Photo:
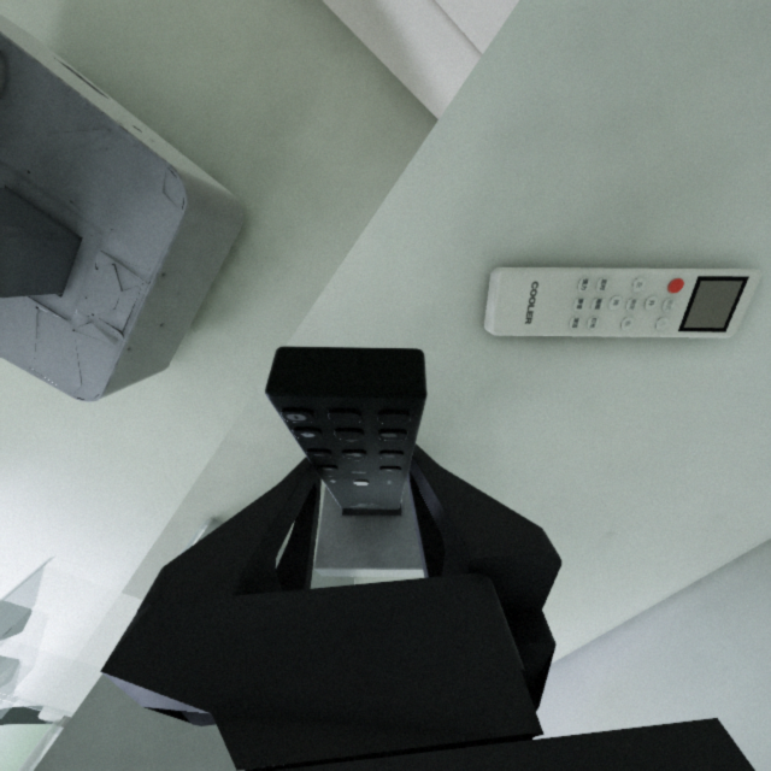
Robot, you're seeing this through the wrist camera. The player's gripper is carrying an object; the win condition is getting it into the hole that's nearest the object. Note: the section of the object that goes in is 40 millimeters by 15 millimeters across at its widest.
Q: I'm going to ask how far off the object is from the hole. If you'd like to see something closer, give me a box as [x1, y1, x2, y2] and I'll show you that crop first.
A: [220, 310, 490, 580]
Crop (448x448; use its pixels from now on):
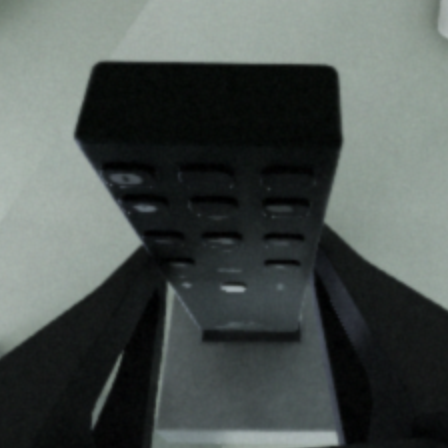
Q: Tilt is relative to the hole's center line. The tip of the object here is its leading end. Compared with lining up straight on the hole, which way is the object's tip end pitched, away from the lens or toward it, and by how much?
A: Away from the lens, 8.0°
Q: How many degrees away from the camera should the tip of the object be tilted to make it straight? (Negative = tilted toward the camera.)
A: -8.0°
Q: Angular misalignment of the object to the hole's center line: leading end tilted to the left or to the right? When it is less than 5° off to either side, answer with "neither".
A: neither
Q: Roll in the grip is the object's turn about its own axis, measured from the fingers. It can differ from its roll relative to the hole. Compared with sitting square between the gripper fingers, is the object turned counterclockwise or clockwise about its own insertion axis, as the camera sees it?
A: Clockwise
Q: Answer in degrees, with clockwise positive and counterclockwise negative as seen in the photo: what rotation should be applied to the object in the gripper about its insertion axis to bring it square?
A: -5.5°
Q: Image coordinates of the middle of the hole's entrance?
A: (250, 318)
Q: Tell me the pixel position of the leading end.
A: (248, 312)
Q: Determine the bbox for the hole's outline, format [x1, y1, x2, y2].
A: [196, 296, 302, 342]
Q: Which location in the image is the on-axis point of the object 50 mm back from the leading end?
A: (242, 279)
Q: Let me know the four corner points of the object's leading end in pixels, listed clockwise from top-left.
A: (202, 292), (296, 294), (296, 332), (198, 330)
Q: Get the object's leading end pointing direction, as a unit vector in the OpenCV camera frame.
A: [-0.01, 0.53, 0.85]
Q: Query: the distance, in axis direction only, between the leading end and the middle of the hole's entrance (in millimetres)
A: 9 mm
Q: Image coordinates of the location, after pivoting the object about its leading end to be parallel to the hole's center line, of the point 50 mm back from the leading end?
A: (239, 259)
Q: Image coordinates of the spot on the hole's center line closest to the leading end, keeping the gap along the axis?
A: (248, 311)
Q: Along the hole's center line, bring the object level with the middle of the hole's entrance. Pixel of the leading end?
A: (250, 319)
